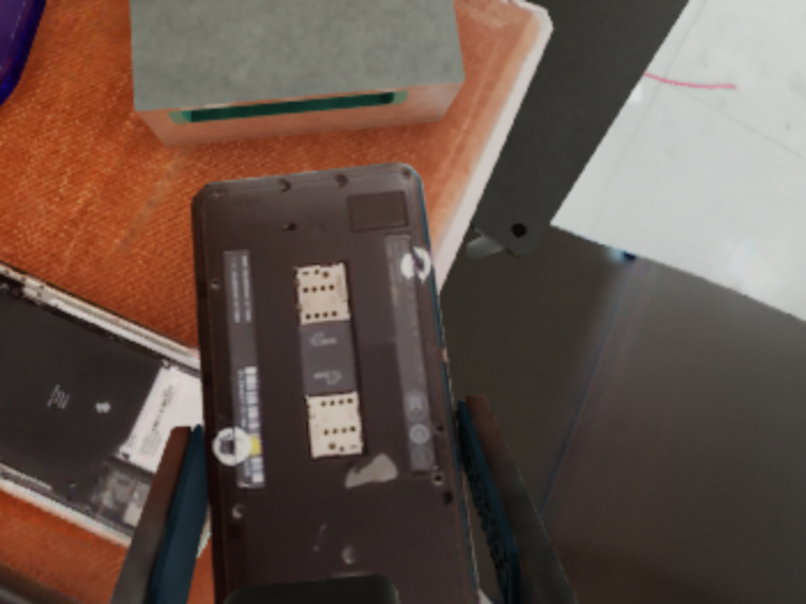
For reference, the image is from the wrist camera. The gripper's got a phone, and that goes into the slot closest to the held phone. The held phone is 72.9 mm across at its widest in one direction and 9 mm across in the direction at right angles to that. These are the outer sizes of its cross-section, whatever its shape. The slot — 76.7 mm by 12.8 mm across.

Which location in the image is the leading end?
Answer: [304, 174]

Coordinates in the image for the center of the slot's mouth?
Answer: [289, 107]

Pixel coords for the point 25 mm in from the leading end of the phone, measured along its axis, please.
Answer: [312, 252]

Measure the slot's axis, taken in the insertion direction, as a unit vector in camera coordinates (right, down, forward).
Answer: [-0.10, -0.97, 0.21]

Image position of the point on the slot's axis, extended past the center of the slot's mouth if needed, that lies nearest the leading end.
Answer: [297, 190]

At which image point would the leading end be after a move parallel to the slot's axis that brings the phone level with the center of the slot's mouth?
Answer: [295, 83]

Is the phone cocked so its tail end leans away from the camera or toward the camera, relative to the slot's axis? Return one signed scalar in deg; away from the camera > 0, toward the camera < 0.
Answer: 0

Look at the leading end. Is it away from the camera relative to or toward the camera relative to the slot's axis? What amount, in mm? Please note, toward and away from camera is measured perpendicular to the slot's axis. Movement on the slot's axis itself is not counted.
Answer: Can't tell exactly from this view: somewhere between 29.0 mm toward and 17.0 mm toward. A closer look or another angle would help.

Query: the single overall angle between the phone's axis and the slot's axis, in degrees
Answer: 0

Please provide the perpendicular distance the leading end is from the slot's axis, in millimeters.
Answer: 23.8
